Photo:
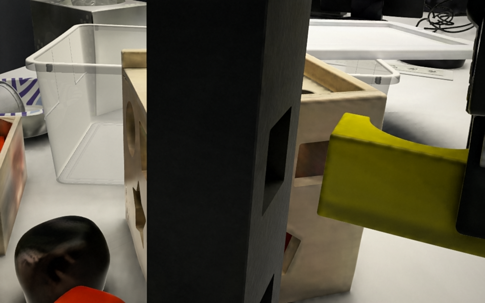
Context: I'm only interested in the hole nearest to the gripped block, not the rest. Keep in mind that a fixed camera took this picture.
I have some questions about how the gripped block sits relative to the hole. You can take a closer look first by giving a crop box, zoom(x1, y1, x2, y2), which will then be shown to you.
zoom(180, 13, 470, 303)
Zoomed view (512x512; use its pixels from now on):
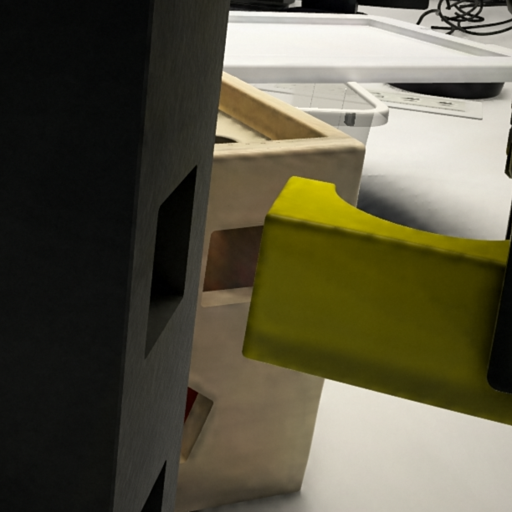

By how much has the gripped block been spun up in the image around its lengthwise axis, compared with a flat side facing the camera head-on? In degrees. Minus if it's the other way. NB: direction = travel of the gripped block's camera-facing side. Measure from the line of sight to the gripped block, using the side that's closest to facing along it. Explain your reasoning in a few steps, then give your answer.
Across its leading end, its midline runs from [254, 329] to [278, 191]
Square to the camera, that would run from [249, 335] to [281, 189]
So it's rolled about 21° down in the image
So: -21

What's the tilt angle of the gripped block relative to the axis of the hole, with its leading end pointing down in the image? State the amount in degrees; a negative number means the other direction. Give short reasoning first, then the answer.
Leading end at [265, 262]
30 mm back along its center line: [413, 294]
If it were straight, that would be at [414, 289]
The difference has a component of 4.9 px down in the image
At about 4.99 px/mm, that's 4.9 / 4.99 = 1.0 mm
Its back end leans asin(1.0 / 30) = 2° that way, so its leading end points up in the image
So: -2

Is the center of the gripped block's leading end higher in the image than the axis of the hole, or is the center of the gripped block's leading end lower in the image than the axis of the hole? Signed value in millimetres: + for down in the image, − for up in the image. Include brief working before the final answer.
Leading end at [265, 262], hole at [171, 258]
Gap along the axis ≈ 19.0 mm
Pushed straight in, it lands at [178, 246]
Its miss has a component of 12.7 px up in the image
Scale that way ≈ 4.69 px/mm
Offset = 12.7 / 4.69 = 2.7 mm
So: -2.7

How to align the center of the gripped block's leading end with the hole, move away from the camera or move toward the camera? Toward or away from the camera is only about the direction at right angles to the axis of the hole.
Toward

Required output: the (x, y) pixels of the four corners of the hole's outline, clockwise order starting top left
[197, 163], [183, 300], [144, 361], [157, 205]

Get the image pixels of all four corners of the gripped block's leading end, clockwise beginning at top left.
[289, 174], [266, 304], [240, 358], [264, 211]

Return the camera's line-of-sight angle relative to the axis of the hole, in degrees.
78

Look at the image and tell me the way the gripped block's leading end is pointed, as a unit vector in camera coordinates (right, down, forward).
[-0.94, -0.21, 0.28]
